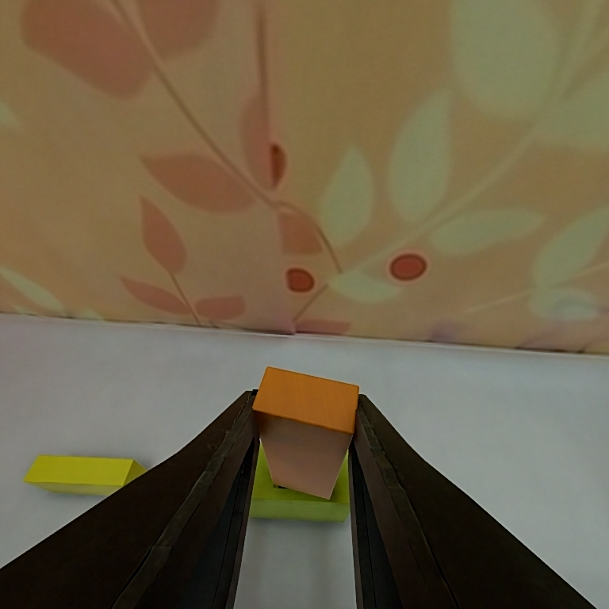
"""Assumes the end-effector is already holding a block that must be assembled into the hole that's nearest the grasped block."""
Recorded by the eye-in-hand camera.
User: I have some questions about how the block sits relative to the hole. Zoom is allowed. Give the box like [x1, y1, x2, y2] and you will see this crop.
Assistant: [200, 360, 390, 550]
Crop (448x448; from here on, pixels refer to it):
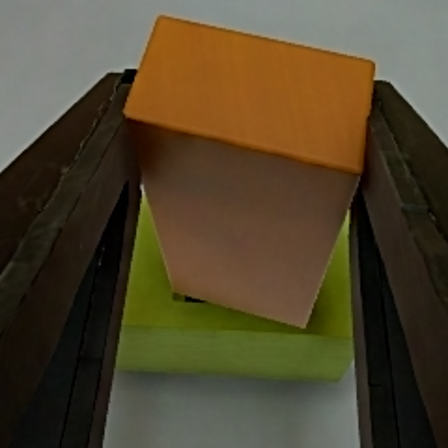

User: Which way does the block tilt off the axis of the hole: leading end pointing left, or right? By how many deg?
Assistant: 0°

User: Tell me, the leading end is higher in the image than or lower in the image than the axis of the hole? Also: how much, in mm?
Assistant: 3 mm lower

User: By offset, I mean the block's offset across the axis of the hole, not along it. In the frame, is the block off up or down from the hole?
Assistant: down

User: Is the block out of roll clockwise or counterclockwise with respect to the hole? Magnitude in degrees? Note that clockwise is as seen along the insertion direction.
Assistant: 11° clockwise

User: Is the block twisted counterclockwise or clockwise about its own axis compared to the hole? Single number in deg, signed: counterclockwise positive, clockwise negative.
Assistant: -11

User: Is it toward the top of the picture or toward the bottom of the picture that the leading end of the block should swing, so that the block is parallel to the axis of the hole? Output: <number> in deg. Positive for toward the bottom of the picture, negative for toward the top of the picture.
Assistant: 1

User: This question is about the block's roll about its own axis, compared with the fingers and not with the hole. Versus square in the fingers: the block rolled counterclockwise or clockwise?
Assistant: clockwise
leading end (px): [245, 273]
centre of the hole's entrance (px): [246, 261]
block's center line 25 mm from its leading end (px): [246, 239]
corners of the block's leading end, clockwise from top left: [190, 221], [316, 254], [305, 329], [171, 292]
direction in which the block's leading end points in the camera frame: [-0.01, 0.68, 0.73]
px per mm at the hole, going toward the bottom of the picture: 5.1

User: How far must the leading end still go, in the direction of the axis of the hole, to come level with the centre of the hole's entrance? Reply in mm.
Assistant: Unclear when looking along the axis: about 0 to 15 mm. A side view would settle it.
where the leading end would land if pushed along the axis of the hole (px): [245, 276]
